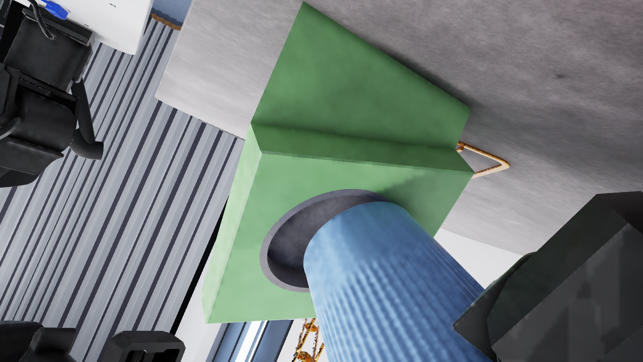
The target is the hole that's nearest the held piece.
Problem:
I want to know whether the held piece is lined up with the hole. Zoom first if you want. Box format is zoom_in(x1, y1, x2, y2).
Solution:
zoom_in(180, 32, 510, 362)
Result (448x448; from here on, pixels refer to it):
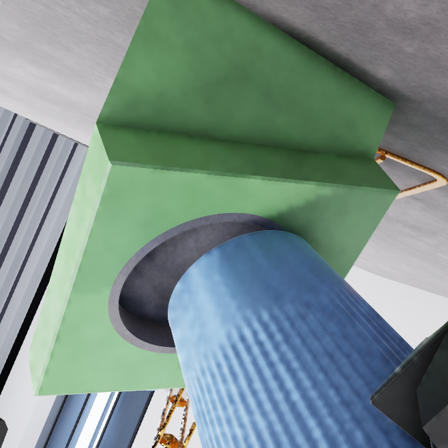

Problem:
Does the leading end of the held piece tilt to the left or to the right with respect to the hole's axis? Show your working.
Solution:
Leading end at (241, 289)
50 mm back along its center line: (308, 405)
If it were straight, that would be at (300, 408)
The difference has a component of 9.3 px to the right
At about 3.3 px/mm, that's 9.3 / 3.3 = 2.8 mm
Its back end leans asin(2.8 / 50) = 3° that way, so its leading end points to the left
=> left

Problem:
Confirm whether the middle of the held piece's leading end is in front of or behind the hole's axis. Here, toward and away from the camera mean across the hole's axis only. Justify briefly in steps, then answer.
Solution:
Leading end at (241, 289), hole at (206, 289)
Gap along the axis ≈ 2.6 mm
Pushed straight in, it lands at (239, 283)
Its miss has a component of 9.2 px away from the viewer
Scale that way ≈ 1.74 px/mm
Offset = 9.2 / 1.74 = 5.3 mm
=> behind

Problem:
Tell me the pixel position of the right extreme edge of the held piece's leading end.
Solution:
(312, 252)

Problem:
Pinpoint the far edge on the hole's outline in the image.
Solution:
(228, 334)

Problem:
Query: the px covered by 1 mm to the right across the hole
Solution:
2.8

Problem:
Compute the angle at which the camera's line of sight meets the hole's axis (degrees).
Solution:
52

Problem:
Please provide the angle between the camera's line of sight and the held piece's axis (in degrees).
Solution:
54

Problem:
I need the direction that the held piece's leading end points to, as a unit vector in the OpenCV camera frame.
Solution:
[-0.35, -0.61, 0.71]

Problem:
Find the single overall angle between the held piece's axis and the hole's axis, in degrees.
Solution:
3
